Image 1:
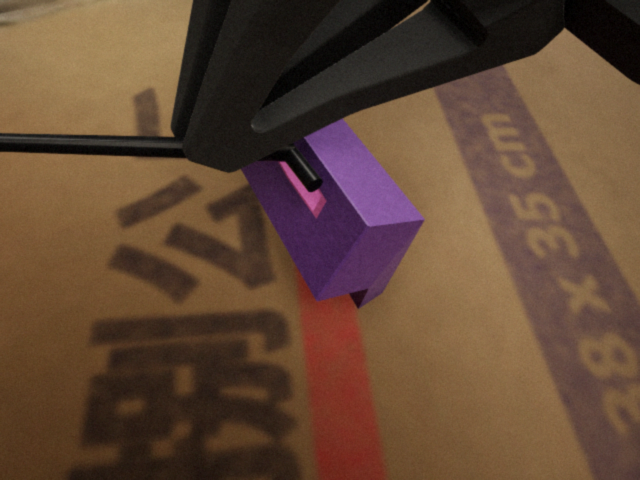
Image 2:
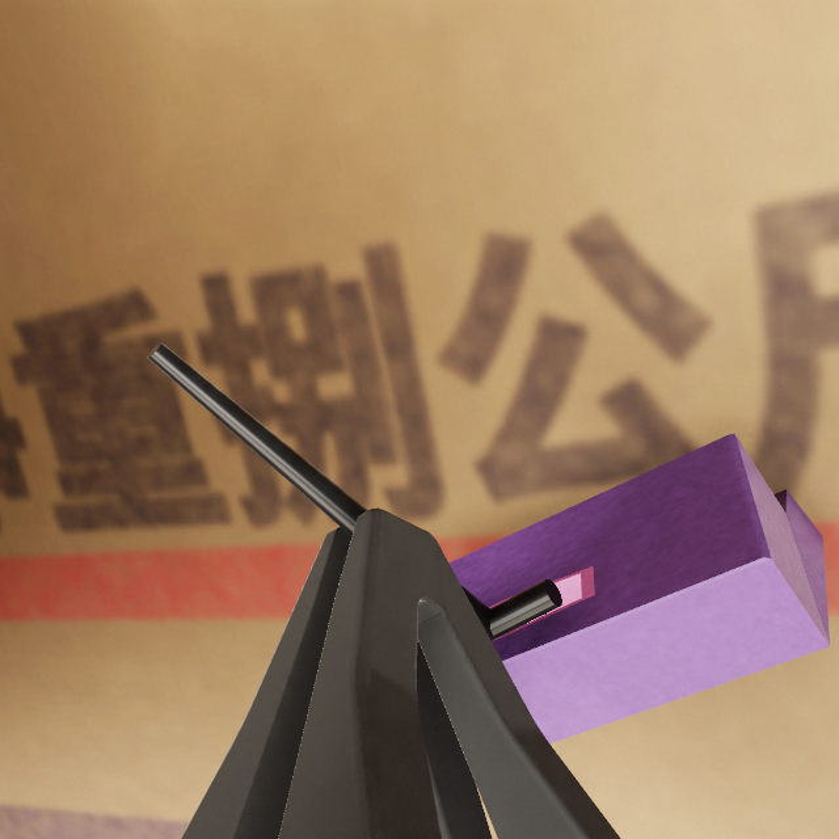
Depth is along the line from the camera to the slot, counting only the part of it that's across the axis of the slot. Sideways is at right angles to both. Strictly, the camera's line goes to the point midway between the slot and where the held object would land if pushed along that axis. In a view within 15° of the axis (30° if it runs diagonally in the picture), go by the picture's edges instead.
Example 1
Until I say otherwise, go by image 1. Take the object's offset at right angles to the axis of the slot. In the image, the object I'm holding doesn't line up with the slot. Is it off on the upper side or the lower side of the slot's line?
upper
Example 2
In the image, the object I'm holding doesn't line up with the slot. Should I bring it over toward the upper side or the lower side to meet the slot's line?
lower
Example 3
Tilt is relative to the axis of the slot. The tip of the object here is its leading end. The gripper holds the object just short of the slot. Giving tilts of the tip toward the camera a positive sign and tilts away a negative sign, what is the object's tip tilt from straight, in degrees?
-6.7°
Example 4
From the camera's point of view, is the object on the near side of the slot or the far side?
The near side.
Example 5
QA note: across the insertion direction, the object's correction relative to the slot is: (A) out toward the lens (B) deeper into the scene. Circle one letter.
B
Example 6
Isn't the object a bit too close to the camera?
Yes
